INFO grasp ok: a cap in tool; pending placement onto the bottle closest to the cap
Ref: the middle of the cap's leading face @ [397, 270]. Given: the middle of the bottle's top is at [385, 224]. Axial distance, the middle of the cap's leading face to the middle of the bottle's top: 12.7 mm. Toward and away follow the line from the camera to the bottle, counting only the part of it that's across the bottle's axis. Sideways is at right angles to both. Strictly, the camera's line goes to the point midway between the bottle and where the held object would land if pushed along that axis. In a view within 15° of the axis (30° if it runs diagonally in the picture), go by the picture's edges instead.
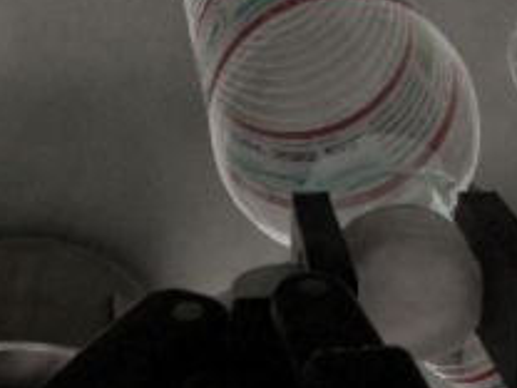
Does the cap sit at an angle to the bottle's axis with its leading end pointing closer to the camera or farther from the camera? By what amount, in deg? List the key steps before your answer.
Leading end at [397, 270]
10 mm back along its center line: [409, 298]
If it were straight, that would be at [414, 308]
The difference has a component of 10.0 px closer to the camera
At about 3.98 px/mm, that's 10.0 / 3.98 = 2.5 mm
Its tail end leans asin(2.5 / 10) = 14° that way, so its leading end points farther from the camera
Answer: 14 deg farther

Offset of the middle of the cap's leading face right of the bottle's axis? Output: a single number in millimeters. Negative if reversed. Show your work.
Leading end at [397, 270], bottle at [385, 224]
Gap along the axis ≈ 12.7 mm
Pushed straight on, it lands at [378, 227]
Its miss has a component of 8.0 px left
Scale that way ≈ 5.02 px/mm
Offset = 8.0 / 5.02 = 1.6 mm
Answer: -1.6

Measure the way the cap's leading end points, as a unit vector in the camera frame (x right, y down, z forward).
[0.04, -0.30, 0.95]

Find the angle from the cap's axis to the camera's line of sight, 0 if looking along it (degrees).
31

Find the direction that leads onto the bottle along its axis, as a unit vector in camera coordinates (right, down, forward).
[-0.08, -0.50, 0.86]

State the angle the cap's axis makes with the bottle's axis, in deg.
15
